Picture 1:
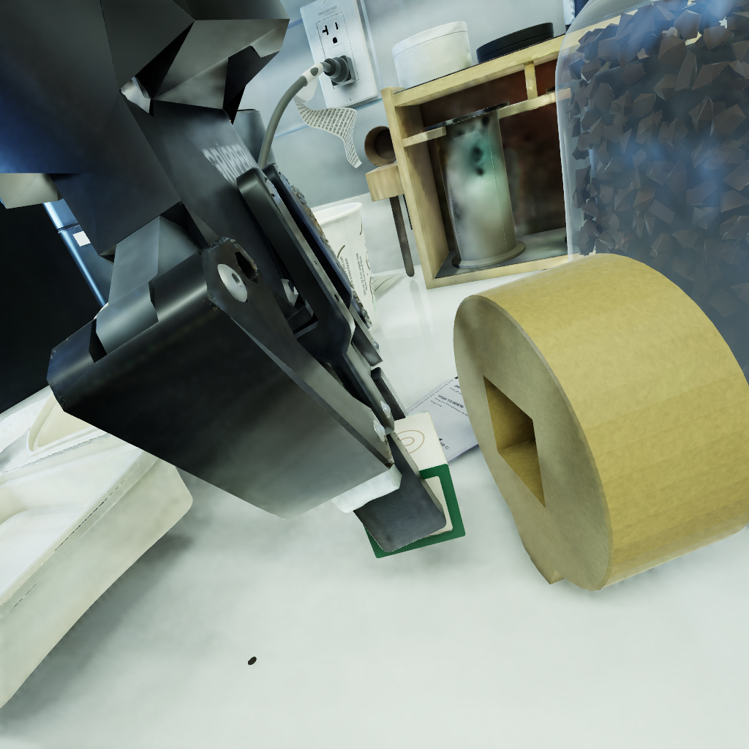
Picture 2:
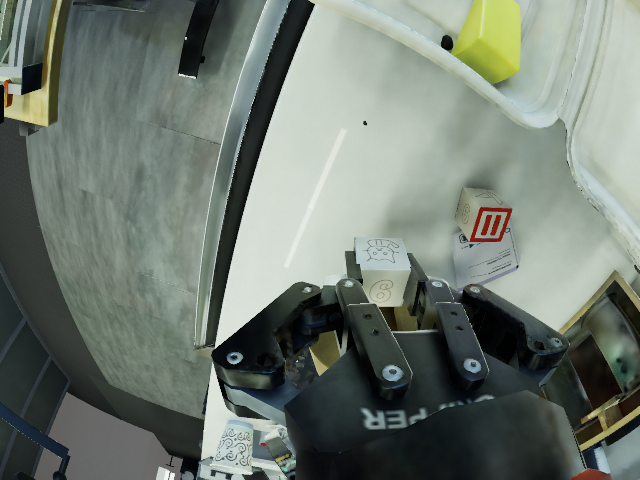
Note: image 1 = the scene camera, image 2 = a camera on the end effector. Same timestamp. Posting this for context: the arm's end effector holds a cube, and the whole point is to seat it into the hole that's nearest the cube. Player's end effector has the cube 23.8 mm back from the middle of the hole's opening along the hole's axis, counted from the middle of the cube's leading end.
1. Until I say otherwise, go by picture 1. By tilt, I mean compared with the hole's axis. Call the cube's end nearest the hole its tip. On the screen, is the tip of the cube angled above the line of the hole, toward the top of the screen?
No

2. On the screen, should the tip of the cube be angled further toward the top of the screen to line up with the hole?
Yes

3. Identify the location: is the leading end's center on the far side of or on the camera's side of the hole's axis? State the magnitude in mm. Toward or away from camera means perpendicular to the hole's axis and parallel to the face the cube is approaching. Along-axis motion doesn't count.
far side, 2.9 mm

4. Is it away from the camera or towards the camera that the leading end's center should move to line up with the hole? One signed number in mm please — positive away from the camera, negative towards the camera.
-2.9

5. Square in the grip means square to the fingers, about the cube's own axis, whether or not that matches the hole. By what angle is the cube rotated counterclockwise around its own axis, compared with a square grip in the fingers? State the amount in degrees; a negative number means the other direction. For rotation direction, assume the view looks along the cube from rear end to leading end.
-1

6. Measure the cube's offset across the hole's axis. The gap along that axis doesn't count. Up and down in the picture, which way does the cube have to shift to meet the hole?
Up

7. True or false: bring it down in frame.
False

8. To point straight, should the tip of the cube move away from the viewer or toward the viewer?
away

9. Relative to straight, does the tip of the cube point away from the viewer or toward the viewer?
toward

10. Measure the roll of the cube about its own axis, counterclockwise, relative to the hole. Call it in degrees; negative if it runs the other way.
-2

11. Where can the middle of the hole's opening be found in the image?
x=512, y=438

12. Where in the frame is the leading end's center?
x=446, y=469

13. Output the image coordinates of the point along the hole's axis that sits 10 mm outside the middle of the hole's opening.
x=484, y=448

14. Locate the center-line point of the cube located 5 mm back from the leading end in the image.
x=432, y=473

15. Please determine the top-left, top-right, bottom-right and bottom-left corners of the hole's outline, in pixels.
x=482, y=374, x=532, y=419, x=545, y=508, x=497, y=451

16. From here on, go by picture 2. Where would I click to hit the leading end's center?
x=375, y=289

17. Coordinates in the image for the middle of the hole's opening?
x=374, y=317

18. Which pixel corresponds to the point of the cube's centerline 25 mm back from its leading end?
x=380, y=258

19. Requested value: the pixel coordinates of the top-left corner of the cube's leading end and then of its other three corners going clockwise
x=350, y=272, x=394, y=273, x=401, y=307, x=352, y=306

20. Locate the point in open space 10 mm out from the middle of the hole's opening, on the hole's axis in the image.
x=374, y=307

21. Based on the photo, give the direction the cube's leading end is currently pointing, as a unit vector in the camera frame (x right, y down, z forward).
[0.00, 0.82, 0.58]

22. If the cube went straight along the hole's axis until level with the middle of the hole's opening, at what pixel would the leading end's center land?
x=375, y=313

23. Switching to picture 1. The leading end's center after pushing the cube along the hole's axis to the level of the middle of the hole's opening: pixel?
x=512, y=445
